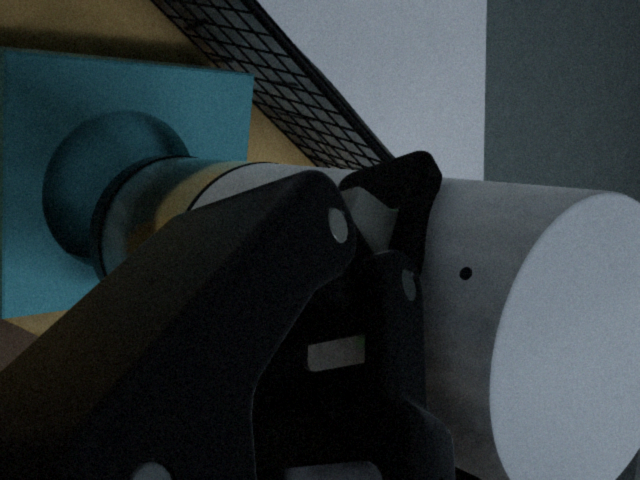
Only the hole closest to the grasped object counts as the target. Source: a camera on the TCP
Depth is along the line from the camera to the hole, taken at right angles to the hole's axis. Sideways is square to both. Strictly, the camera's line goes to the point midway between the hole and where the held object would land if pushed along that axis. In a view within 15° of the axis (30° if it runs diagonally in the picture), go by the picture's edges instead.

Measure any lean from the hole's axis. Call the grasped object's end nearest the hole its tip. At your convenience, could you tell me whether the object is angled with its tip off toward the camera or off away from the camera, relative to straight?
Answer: Away
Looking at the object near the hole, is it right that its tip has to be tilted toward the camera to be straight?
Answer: Yes
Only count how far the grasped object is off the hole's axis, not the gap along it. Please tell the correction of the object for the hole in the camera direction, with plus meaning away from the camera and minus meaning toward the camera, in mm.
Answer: -10.9 mm
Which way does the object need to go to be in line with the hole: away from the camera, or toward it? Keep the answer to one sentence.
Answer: It needs to go toward the camera.
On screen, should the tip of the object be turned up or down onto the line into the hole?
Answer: up
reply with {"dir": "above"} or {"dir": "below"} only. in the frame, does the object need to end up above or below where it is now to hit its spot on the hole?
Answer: {"dir": "above"}
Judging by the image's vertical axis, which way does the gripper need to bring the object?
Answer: Up
